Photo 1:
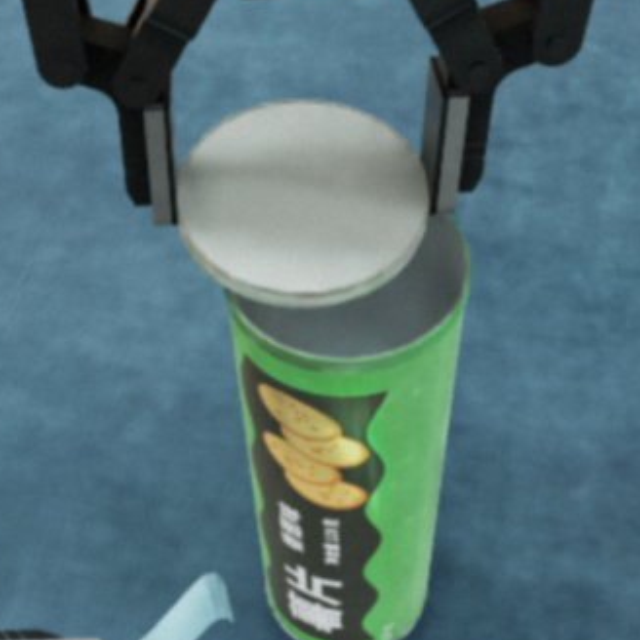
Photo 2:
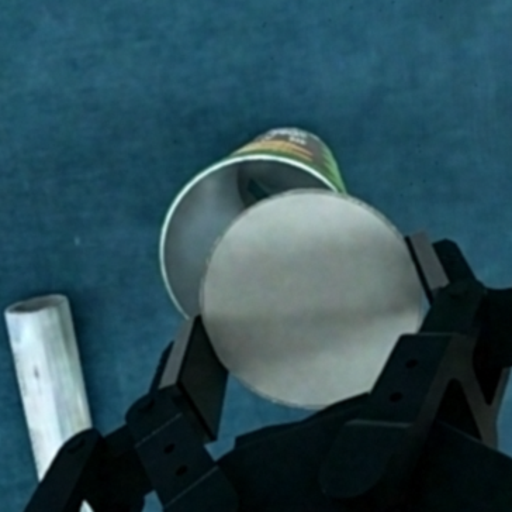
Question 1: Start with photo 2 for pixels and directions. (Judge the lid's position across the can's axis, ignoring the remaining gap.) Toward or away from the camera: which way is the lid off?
Away from the camera
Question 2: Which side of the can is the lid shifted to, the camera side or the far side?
The far side, 9.0 mm.
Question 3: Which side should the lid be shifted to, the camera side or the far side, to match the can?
The camera side, 9.0 mm.
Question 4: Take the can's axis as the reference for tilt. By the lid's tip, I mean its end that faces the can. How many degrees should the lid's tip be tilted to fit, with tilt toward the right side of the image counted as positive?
-5°
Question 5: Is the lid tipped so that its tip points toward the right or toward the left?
Its tip points toward the right.
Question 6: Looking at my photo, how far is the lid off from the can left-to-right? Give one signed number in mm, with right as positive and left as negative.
+17.9 mm
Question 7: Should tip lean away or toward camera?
toward
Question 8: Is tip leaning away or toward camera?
away
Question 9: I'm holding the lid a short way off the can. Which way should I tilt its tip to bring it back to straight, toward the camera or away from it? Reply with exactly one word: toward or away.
toward
